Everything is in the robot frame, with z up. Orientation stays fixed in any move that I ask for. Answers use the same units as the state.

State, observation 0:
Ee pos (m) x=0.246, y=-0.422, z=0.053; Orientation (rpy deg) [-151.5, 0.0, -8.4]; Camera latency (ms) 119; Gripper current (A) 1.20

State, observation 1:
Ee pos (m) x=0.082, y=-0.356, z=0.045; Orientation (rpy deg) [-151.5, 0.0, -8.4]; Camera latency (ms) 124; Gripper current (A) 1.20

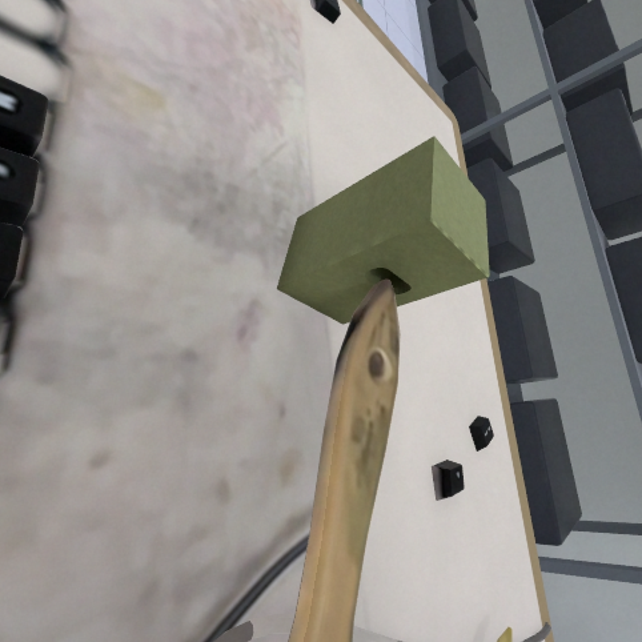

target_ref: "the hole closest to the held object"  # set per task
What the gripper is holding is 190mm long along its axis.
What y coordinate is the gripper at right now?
-0.356 m
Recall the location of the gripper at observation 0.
x=0.246, y=-0.422, z=0.053
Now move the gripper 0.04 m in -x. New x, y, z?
x=0.042, y=-0.356, z=0.045
